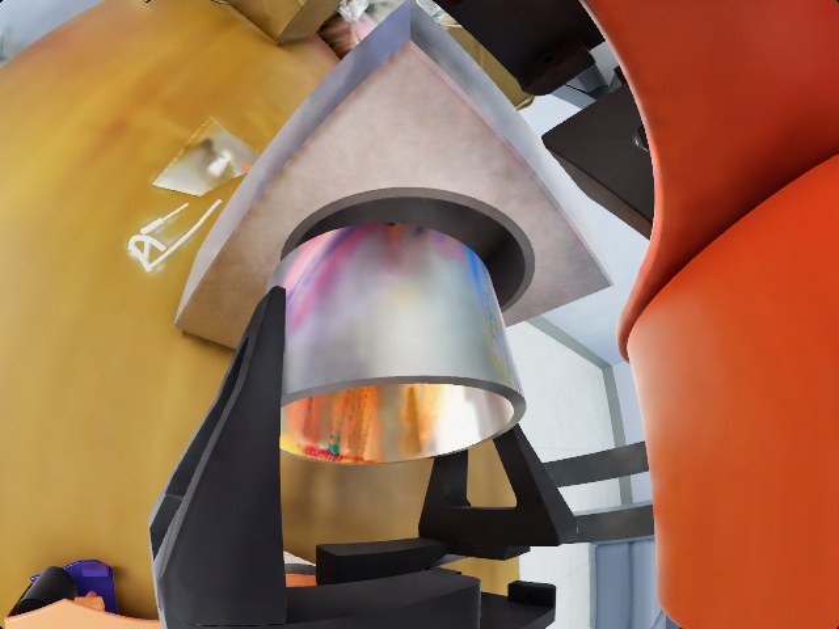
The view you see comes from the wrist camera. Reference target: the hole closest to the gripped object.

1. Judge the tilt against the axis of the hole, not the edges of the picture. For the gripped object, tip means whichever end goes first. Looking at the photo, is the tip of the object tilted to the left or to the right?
To the left.

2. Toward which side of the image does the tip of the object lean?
Left

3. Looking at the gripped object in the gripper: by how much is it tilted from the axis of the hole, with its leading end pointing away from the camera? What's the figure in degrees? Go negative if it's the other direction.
+7.1

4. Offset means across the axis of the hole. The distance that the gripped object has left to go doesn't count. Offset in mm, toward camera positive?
-7.8 mm

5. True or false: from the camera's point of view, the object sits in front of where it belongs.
False

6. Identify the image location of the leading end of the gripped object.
(379, 311)

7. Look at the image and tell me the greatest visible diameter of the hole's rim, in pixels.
235 px

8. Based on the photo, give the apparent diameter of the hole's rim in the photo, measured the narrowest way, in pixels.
137 px

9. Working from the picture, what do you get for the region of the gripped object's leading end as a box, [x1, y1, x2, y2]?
[265, 223, 491, 365]

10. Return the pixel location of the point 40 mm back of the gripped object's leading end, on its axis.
(387, 414)

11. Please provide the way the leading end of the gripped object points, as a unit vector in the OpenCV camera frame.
[-0.12, -0.81, 0.57]

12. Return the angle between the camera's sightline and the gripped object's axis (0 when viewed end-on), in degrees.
53.8°

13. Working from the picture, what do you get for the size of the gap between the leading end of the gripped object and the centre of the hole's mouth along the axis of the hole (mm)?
7.2 mm

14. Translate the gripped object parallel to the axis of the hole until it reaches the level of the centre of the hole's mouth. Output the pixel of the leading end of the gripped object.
(380, 294)

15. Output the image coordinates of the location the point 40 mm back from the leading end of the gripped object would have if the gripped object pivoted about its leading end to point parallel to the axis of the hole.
(376, 419)
